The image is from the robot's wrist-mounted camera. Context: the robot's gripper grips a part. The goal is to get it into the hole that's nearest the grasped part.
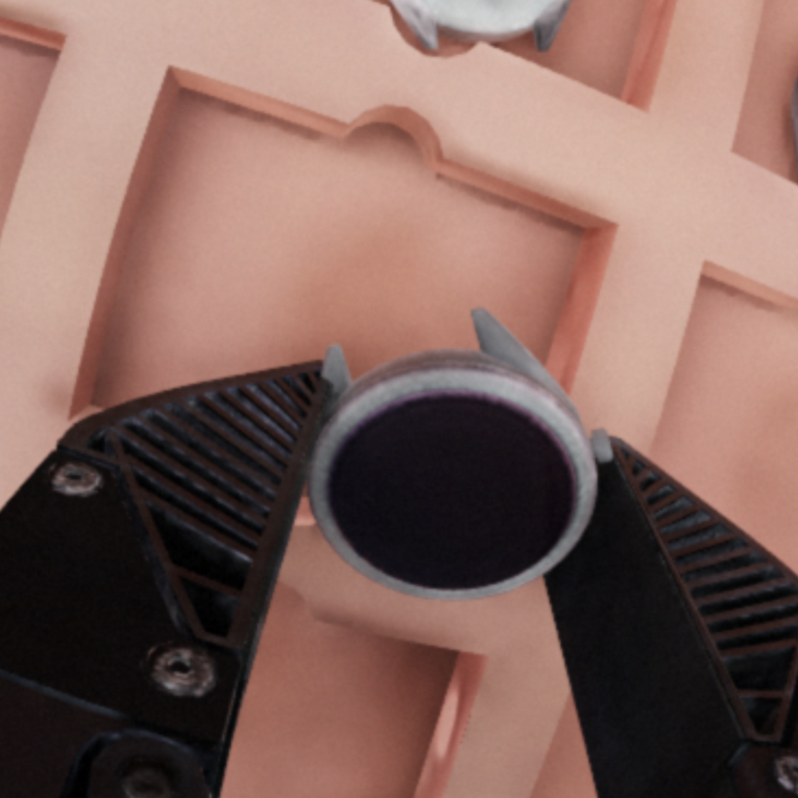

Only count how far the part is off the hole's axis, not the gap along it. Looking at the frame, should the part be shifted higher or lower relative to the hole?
Higher

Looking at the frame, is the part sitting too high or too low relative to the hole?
Too low

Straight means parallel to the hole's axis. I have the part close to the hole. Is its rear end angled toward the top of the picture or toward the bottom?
Bottom

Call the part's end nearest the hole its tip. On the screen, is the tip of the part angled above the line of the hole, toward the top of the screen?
Yes

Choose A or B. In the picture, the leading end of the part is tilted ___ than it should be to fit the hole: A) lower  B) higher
B

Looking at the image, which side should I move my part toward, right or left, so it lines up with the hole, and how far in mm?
Left, 14.3 mm

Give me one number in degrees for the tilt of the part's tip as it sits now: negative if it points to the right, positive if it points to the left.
-12°

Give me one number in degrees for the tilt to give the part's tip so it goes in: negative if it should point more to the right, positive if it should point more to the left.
+12°
